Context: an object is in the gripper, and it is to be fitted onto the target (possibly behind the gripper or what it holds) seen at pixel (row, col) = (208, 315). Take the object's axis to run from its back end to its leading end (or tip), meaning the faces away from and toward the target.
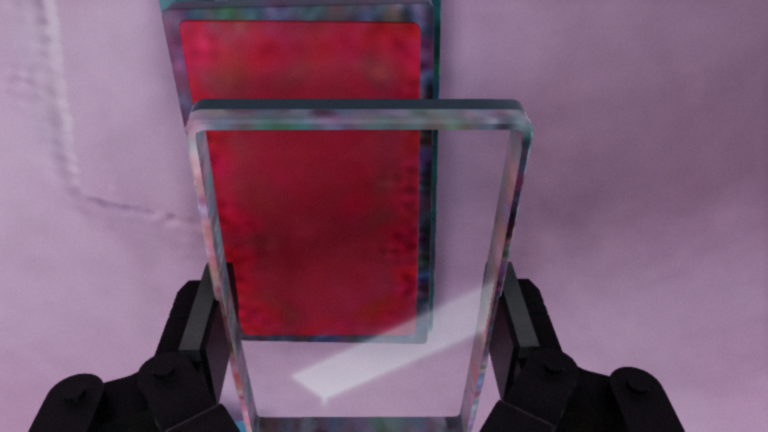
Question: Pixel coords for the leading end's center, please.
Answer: (358, 297)
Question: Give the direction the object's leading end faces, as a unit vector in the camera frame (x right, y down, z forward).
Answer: [-0.04, -0.62, 0.78]
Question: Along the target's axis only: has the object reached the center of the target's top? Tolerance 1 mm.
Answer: no
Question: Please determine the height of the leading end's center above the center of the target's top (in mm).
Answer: 23.9 mm
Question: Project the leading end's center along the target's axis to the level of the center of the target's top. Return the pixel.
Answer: (362, 247)
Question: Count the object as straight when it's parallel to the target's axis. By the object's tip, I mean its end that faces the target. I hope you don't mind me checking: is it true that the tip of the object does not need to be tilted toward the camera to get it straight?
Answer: Yes
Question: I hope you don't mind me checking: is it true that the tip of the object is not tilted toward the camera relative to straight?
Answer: No
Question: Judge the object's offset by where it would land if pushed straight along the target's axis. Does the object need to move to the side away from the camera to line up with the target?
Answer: No
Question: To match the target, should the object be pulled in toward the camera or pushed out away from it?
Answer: Pulled in
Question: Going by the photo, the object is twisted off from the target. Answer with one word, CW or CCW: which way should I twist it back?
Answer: CCW
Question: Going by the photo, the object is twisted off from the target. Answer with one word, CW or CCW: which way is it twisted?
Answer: CW
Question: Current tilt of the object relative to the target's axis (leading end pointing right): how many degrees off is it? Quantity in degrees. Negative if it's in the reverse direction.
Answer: -4
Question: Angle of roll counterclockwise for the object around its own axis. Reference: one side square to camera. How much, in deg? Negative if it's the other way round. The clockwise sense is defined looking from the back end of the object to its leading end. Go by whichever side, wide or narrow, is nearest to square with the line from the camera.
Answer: 0
